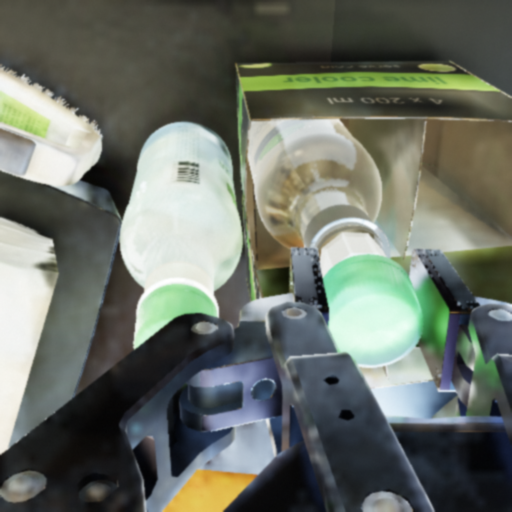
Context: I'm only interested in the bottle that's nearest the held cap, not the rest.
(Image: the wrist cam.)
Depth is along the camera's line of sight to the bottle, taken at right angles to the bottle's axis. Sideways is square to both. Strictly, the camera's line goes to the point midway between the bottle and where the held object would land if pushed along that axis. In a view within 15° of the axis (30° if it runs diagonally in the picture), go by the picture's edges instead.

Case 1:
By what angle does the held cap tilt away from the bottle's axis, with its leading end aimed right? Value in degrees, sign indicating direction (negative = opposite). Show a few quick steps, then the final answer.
Leading end at [364, 294]
10 mm back along its center line: [369, 315]
If it were straight, that would be at [373, 314]
The difference has a component of 4.0 px left
At about 3.88 px/mm, that's 4.0 / 3.88 = 1.0 mm
Its tail end leans asin(1.0 / 10) = 6° that way, so its leading end points right
Answer: 6
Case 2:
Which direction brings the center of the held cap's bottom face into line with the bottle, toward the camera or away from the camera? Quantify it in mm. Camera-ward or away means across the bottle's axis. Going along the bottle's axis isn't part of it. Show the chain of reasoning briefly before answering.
Leading end at [364, 294], bottle at [360, 282]
Gap along the axis ≈ 9.9 mm
Pushed straight on, it lands at [356, 276]
Its miss has a component of 7.1 px toward the camera
Scale that way ≈ 2.91 px/mm
Offset = 7.1 / 2.91 = 2.4 mm
Answer: away, 2.4 mm
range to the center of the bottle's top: 18.0 cm
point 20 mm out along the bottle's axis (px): [378, 321]
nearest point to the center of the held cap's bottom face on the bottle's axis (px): [368, 300]
